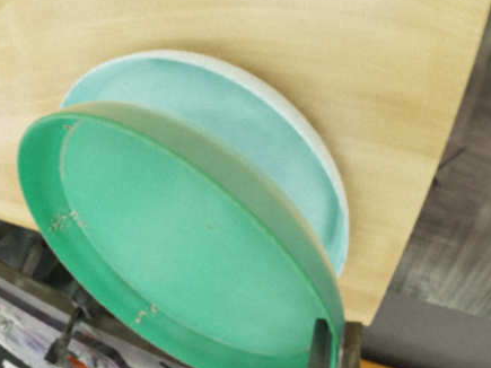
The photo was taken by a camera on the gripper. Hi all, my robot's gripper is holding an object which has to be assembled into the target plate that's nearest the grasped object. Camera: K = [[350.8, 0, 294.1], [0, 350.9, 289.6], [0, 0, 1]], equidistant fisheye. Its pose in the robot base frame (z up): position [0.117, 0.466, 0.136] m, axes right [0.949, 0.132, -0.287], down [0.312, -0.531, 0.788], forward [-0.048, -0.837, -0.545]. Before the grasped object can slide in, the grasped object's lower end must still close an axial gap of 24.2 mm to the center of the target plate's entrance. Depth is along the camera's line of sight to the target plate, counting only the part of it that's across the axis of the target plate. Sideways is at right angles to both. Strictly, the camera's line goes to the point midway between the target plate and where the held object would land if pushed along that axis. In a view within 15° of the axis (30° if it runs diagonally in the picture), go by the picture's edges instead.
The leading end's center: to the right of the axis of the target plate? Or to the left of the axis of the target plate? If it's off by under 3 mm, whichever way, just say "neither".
Right
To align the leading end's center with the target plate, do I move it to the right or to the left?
Left
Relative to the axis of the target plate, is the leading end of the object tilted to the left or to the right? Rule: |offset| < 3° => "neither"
Right
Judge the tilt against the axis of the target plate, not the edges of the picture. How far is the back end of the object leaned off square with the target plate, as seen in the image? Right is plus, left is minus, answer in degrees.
-5.9°
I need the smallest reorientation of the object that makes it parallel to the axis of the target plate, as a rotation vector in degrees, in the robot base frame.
[0, 7, 0]
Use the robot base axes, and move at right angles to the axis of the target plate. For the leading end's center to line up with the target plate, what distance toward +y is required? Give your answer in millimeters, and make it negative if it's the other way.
-0.9
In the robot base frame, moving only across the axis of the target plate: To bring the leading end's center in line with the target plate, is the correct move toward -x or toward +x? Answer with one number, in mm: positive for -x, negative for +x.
13.3
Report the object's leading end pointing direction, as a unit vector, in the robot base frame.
[0.12, 0.01, -0.99]
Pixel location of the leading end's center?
[179, 256]
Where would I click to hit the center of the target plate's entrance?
[179, 217]
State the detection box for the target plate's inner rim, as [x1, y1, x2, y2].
[55, 59, 343, 313]
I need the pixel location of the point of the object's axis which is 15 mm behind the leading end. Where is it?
[162, 278]
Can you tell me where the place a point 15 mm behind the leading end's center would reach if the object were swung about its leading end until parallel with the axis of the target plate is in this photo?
[165, 280]
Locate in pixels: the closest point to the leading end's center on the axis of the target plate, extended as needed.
[157, 250]
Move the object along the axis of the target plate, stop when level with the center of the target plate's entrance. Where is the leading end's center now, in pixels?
[200, 223]
